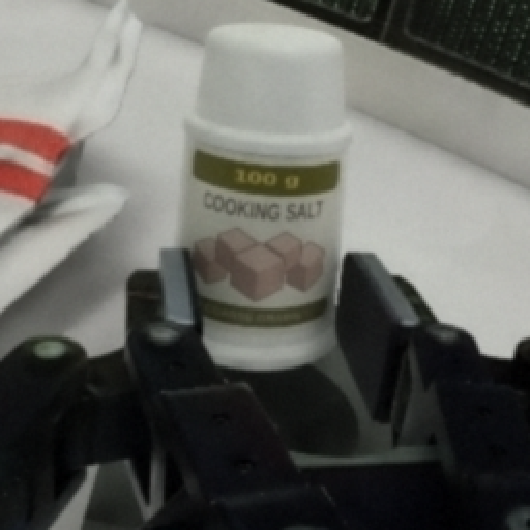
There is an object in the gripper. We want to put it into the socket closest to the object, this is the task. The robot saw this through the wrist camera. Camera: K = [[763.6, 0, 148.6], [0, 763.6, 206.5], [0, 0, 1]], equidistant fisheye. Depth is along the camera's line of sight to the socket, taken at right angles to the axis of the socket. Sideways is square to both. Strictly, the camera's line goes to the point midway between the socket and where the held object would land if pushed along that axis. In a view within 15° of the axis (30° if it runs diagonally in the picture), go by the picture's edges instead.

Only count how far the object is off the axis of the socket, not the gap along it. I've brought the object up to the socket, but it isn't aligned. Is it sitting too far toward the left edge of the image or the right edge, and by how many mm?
The left edge, 12 mm

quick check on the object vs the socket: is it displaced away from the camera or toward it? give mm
away from the camera, 7 mm

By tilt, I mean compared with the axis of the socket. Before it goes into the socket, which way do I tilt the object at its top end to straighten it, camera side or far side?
Camera side

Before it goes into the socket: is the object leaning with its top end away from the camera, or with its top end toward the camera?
away

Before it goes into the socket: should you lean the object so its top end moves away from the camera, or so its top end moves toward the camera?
toward

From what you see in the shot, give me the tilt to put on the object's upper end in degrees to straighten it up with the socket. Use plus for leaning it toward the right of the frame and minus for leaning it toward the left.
12°

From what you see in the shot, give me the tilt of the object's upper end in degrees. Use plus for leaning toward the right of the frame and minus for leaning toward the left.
-12°
